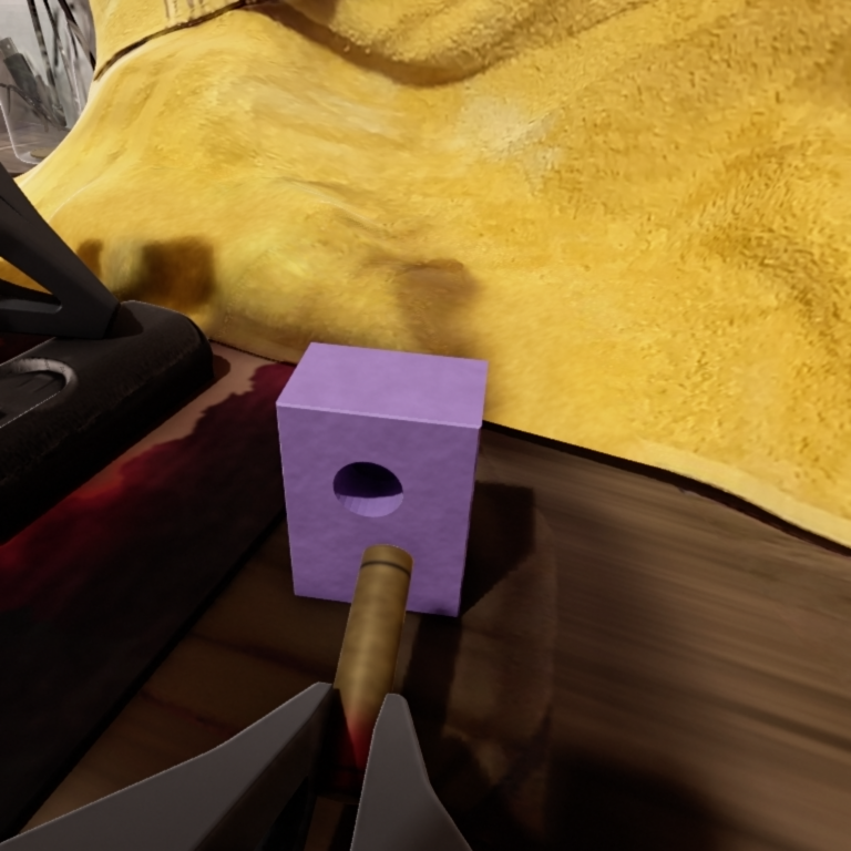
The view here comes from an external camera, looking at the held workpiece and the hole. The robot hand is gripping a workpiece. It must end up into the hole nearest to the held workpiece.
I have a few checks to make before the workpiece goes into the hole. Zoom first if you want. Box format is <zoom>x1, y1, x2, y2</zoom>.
<zoom>290, 390, 670, 770</zoom>
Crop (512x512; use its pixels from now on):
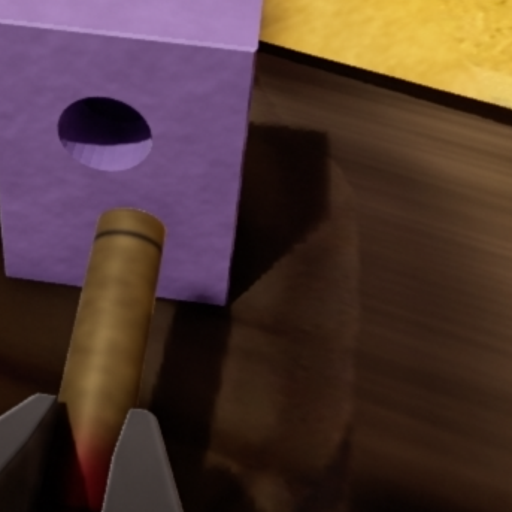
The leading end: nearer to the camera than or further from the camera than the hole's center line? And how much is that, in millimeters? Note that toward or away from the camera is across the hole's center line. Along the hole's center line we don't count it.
0.3 mm further
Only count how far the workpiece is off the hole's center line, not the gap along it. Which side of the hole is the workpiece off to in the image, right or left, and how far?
Right, 7.7 mm
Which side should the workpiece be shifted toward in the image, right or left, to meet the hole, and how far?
Left, 7.7 mm
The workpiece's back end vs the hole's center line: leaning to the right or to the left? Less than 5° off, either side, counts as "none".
none
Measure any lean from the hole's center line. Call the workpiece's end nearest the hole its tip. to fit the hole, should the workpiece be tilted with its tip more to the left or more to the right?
right
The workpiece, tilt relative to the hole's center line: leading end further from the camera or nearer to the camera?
Nearer
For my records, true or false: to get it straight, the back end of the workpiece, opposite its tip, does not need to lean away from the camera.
True
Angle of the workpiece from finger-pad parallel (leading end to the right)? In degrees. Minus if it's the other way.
0
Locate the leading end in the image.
(133, 216)
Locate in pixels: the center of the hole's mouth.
(104, 134)
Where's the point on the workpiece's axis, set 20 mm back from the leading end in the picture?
(108, 347)
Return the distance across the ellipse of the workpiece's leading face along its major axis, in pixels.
68
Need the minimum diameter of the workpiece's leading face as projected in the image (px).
33
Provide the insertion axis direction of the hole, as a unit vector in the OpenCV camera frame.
[0.13, -0.56, 0.82]
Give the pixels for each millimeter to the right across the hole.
6.2
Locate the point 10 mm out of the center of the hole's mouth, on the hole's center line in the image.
(91, 176)
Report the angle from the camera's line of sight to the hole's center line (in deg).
42
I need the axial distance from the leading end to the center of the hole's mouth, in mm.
15.4
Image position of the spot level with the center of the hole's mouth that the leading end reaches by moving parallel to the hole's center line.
(150, 148)
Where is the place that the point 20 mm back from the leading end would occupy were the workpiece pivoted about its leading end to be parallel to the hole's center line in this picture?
(107, 327)
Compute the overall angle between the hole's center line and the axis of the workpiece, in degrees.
15
